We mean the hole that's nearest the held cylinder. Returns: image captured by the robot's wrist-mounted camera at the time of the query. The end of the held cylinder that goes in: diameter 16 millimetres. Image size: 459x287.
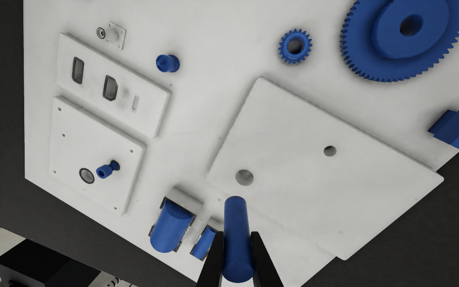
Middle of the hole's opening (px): (244, 177)
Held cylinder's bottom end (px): (235, 204)
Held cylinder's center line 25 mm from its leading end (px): (236, 232)
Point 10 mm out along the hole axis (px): (242, 183)
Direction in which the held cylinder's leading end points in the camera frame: [0.00, -0.40, 0.92]
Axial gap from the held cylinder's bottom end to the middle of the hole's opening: 38.2 mm
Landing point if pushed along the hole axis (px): (244, 177)
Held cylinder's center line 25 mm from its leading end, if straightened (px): (226, 229)
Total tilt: 15 degrees
